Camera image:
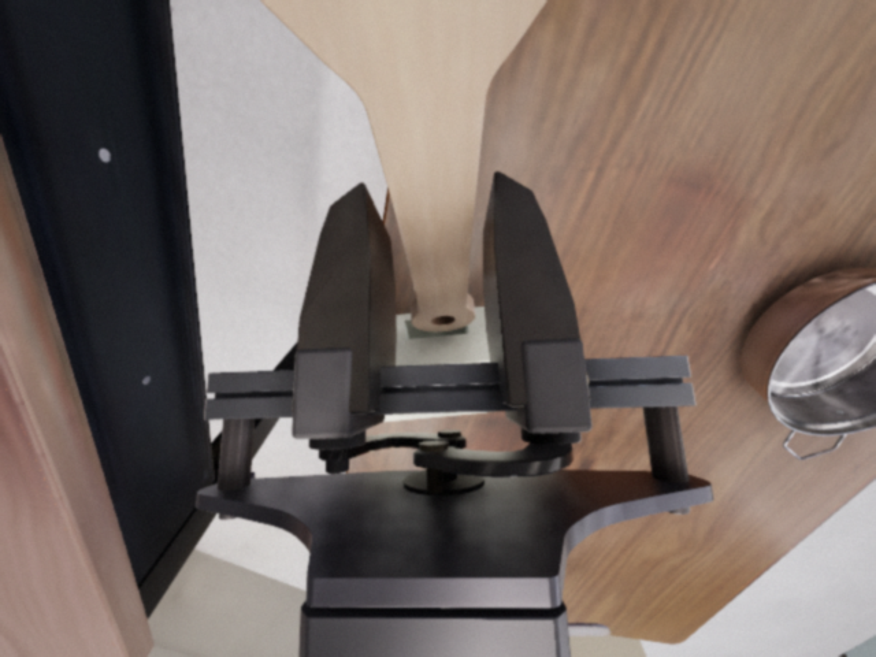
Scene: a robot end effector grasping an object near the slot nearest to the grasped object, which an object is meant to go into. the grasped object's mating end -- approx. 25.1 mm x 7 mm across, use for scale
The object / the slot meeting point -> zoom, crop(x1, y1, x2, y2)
crop(280, 130, 610, 460)
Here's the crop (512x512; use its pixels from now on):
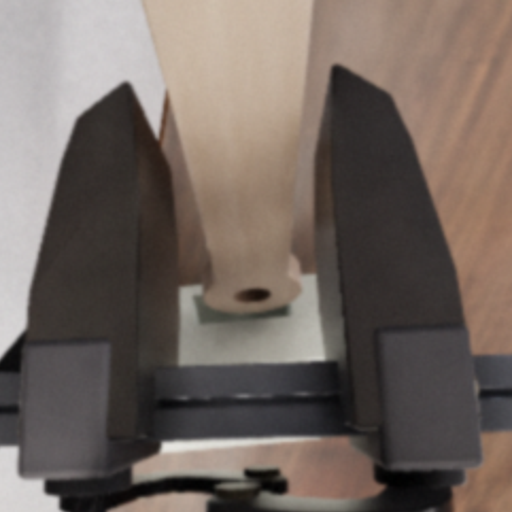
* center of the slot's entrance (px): (241, 305)
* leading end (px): (253, 301)
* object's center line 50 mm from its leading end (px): (245, 204)
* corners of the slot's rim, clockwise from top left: (192, 295), (288, 286), (292, 315), (192, 325)
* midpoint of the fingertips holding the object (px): (239, 115)
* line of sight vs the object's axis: 21°
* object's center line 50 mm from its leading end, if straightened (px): (240, 156)
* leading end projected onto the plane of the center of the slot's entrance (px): (254, 310)

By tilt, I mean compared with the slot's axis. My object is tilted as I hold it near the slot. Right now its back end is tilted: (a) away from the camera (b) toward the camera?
b

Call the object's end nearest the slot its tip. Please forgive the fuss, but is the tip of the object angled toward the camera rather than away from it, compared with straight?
No

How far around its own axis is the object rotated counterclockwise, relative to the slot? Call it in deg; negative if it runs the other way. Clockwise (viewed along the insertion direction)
0

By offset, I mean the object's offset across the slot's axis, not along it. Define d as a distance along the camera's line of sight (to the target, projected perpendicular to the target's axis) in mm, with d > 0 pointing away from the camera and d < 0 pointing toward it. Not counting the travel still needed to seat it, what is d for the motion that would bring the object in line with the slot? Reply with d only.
2.2

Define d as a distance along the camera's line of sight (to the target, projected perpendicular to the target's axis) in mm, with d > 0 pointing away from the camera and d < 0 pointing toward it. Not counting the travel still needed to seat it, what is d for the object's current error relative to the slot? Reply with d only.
-2.2

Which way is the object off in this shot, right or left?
It's off to the right.

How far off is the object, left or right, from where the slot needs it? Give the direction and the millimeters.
3.4 mm right
